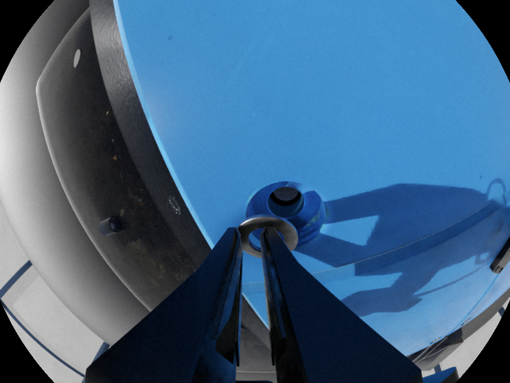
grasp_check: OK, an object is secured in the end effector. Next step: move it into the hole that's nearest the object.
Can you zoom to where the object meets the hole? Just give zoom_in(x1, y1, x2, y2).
zoom_in(180, 130, 350, 300)
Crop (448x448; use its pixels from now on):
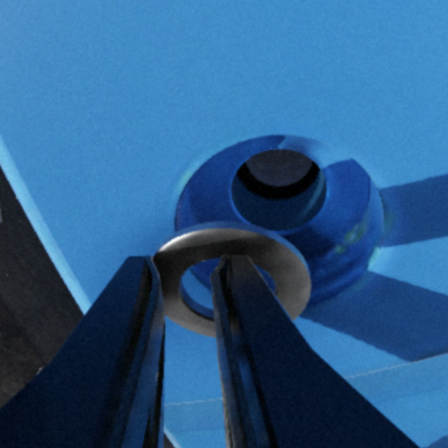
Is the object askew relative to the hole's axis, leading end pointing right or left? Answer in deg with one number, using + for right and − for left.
0
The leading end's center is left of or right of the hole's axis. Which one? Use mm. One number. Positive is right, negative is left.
-9.3
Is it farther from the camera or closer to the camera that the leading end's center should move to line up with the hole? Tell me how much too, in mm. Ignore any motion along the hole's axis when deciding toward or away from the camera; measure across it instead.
Closer, 6.0 mm
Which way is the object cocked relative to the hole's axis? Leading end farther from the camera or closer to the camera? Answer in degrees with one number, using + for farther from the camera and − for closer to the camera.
-8
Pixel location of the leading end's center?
(228, 281)
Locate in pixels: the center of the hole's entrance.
(280, 233)
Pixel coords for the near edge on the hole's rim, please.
(286, 135)
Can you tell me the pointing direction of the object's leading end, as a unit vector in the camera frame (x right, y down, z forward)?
[0.12, -0.55, 0.82]
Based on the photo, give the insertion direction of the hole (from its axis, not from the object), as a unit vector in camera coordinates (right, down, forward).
[0.12, -0.44, 0.89]
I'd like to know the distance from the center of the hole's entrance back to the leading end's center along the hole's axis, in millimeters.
7.6 mm
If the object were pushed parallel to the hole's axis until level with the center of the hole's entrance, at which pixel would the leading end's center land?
(231, 257)
